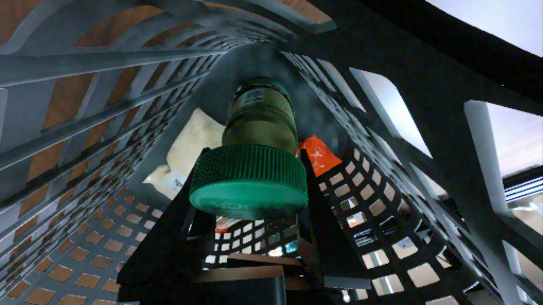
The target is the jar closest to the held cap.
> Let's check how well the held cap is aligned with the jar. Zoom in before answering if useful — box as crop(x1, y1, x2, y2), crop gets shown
crop(190, 30, 390, 230)
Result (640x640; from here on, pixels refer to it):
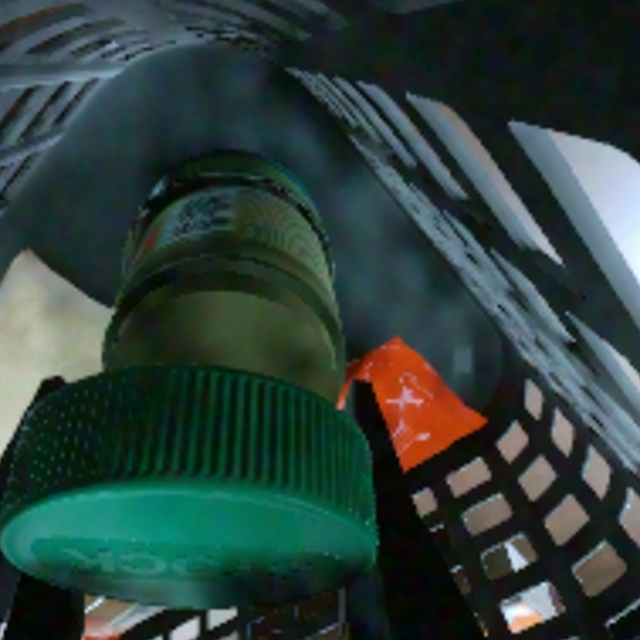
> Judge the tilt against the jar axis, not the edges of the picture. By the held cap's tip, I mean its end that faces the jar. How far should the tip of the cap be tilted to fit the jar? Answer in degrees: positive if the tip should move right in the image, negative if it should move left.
+2°
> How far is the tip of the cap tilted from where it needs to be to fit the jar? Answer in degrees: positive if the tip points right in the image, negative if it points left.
-2°
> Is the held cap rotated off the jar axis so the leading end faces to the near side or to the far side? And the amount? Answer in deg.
Near side, 17 degrees
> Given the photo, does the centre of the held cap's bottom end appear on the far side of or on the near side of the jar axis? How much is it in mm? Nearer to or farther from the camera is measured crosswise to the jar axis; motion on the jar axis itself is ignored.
Near side, 7.3 mm
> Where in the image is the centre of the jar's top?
[223, 397]
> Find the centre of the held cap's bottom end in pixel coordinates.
[199, 465]
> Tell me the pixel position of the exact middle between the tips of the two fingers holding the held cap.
[210, 394]
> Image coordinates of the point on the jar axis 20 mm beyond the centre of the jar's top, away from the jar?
[218, 451]
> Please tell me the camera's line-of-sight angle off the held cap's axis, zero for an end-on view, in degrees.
63 degrees
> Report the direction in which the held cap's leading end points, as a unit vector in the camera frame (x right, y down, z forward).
[0.01, -0.82, 0.57]
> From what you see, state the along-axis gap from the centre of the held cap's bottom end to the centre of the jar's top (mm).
32.1 mm
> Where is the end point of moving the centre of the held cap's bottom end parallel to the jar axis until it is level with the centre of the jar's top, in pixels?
[211, 372]
